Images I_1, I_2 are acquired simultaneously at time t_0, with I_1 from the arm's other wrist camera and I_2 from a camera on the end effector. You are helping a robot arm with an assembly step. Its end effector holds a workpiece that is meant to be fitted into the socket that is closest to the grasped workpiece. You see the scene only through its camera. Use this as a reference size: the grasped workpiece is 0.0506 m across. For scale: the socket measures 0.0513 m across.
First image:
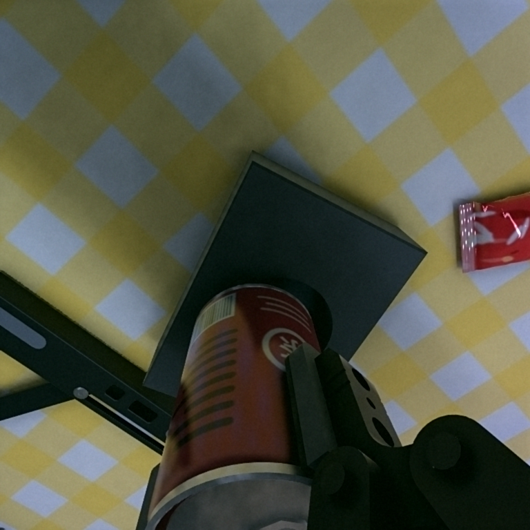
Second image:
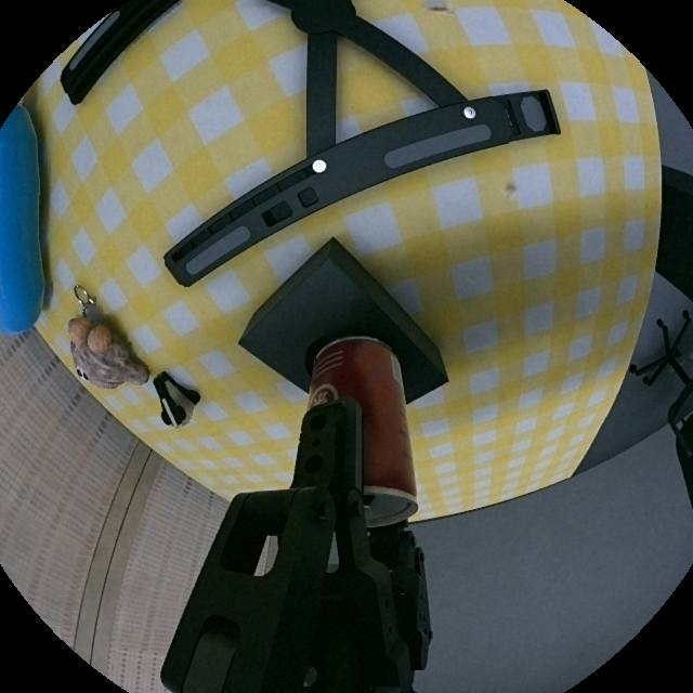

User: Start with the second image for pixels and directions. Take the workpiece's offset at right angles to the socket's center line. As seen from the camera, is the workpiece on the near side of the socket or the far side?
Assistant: near

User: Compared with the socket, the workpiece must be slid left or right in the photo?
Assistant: Left
